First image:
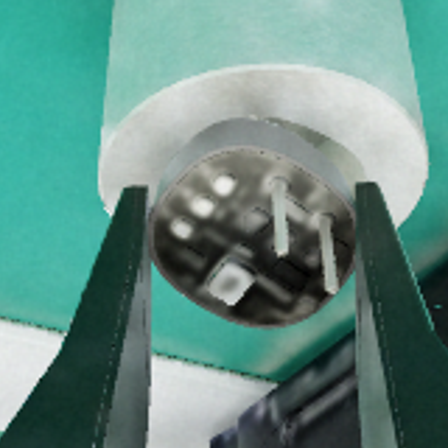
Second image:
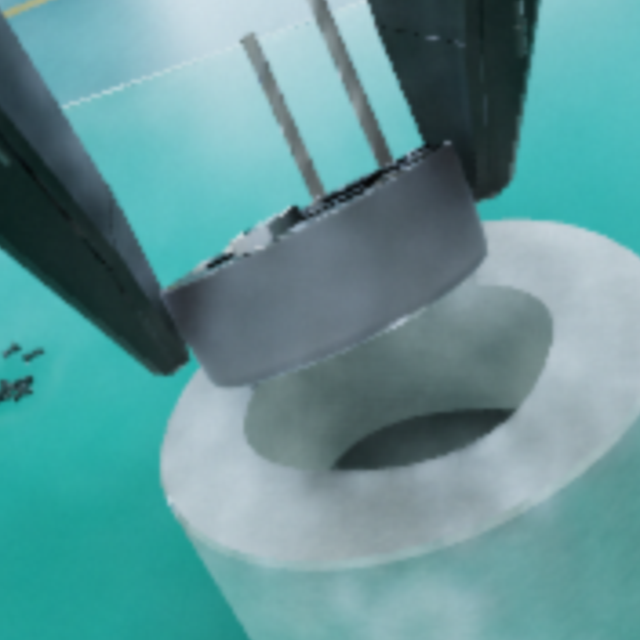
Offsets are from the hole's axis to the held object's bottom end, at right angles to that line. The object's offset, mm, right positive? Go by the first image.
-1.6 mm
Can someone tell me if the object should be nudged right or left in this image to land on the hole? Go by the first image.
It should be nudged right.
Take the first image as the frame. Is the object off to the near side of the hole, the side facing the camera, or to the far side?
near
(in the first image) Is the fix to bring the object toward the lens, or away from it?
Away from the lens, 2.6 mm.
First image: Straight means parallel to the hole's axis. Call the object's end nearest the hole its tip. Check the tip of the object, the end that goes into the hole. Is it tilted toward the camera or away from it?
Away from it
